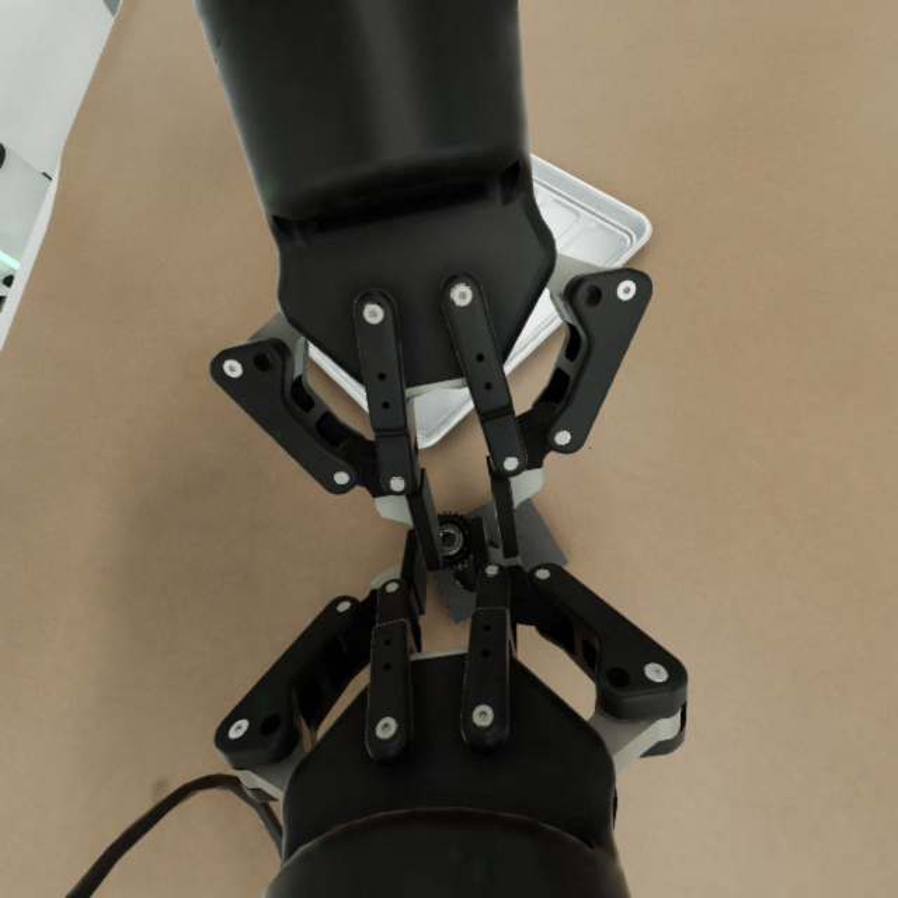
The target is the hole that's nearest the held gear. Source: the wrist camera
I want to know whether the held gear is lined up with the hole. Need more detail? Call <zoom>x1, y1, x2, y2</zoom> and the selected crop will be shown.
<zoom>390, 460, 570, 640</zoom>
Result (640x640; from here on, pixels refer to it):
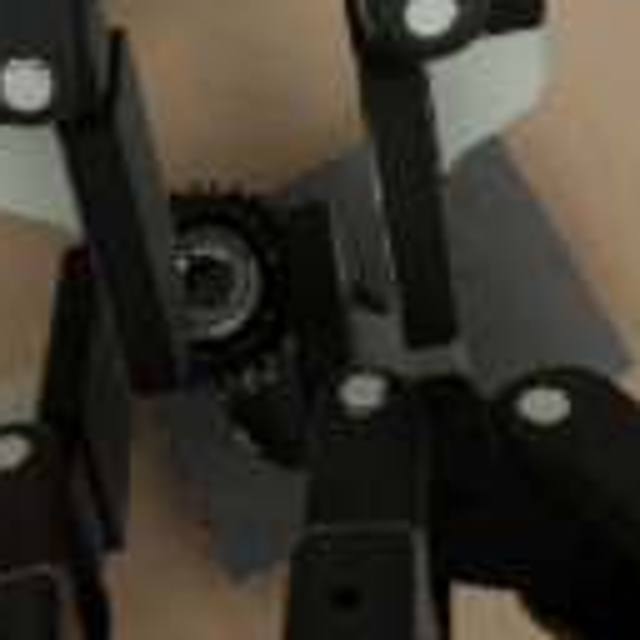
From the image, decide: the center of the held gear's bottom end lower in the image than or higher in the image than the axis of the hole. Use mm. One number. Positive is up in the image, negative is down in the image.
8.9
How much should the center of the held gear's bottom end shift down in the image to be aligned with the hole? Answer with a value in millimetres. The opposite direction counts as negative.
8.9
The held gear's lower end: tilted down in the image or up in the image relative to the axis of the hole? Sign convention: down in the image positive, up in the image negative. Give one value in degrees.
5
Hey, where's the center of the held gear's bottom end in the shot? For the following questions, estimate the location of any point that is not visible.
x=217, y=298
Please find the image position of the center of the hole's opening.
x=314, y=367
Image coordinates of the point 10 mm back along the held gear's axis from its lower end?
x=207, y=284
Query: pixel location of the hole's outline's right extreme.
x=415, y=366
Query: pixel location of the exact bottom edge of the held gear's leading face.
x=216, y=400
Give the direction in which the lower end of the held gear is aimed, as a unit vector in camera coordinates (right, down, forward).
[0.15, 0.41, 0.90]
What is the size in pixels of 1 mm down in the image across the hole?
6.9
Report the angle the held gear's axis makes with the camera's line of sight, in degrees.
14
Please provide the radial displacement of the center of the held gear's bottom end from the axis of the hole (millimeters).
15.9
